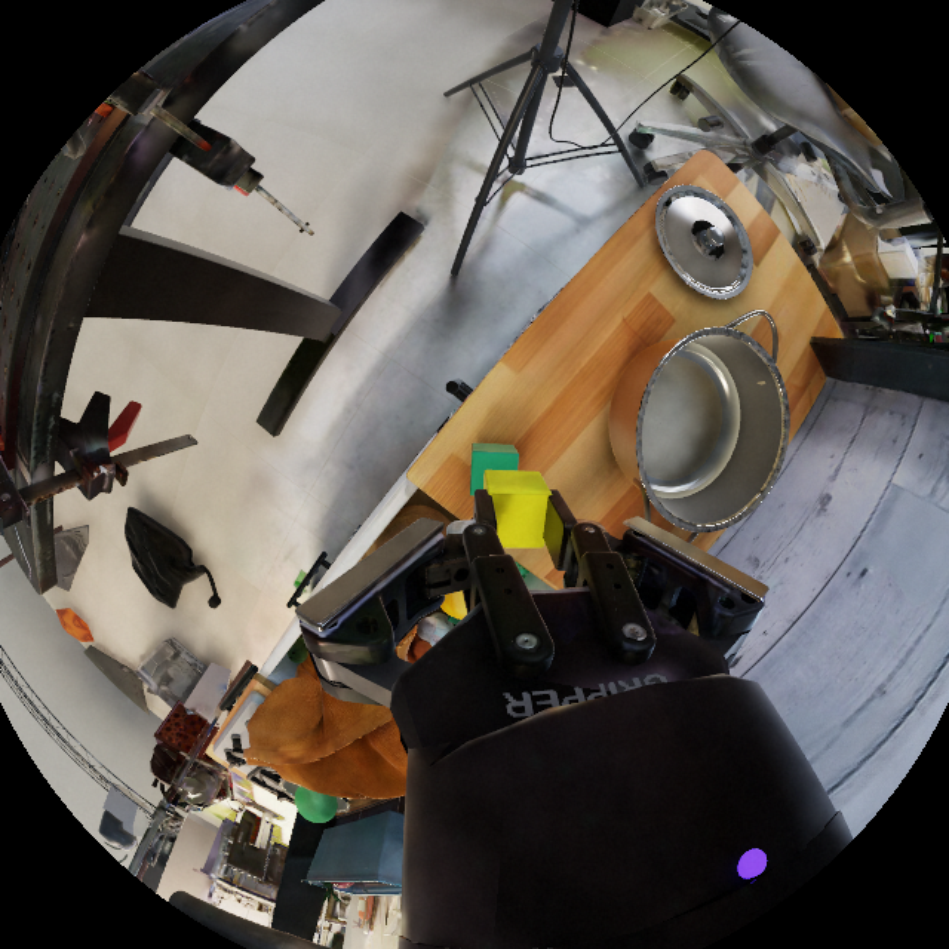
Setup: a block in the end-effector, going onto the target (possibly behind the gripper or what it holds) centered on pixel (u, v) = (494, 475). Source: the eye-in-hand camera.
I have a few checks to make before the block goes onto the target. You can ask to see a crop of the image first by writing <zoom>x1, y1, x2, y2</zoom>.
<zoom>430, 440, 580, 590</zoom>
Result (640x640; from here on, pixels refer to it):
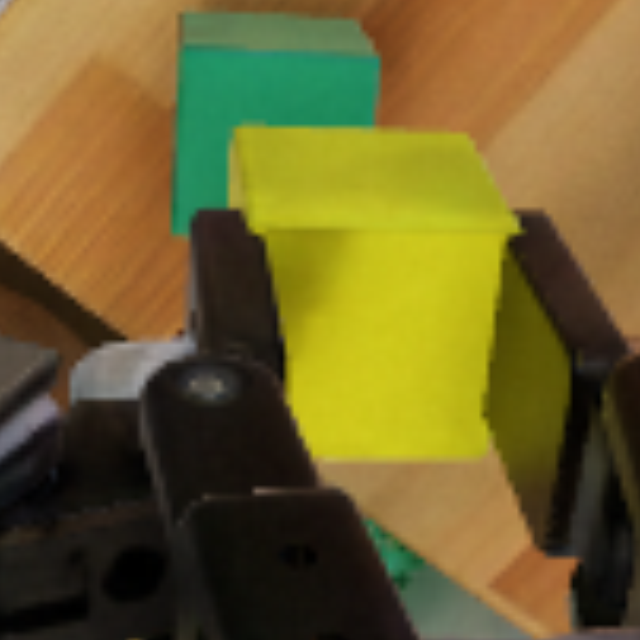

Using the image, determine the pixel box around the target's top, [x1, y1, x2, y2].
[171, 46, 381, 246]

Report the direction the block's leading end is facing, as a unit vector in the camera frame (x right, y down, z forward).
[-0.04, -0.36, 0.93]

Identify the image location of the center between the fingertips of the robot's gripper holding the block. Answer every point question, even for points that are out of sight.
(367, 277)

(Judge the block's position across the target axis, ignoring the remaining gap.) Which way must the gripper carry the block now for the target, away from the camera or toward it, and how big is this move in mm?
Toward the camera, 2.6 mm.

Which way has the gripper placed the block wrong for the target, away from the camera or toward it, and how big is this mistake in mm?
Away from the camera, 2.6 mm.

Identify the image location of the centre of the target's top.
(275, 148)

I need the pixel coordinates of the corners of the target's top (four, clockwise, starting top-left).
(181, 46), (381, 57), (364, 246), (171, 237)

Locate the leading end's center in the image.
(341, 235)

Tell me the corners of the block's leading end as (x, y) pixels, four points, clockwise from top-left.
(231, 121), (469, 130), (442, 340), (218, 336)

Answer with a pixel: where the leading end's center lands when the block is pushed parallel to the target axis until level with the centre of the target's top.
(316, 154)

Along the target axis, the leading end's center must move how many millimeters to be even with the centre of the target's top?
Hard to tell at this size: probably 19 to 43 mm. A closer look would settle it.

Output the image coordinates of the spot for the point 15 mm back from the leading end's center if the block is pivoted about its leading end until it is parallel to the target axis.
(355, 278)

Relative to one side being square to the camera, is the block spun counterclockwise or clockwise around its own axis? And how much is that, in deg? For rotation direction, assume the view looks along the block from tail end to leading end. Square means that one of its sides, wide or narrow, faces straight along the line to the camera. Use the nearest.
20° clockwise

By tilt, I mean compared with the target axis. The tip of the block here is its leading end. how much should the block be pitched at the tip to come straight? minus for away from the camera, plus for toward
-6°

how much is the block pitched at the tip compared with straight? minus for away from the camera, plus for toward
+6°
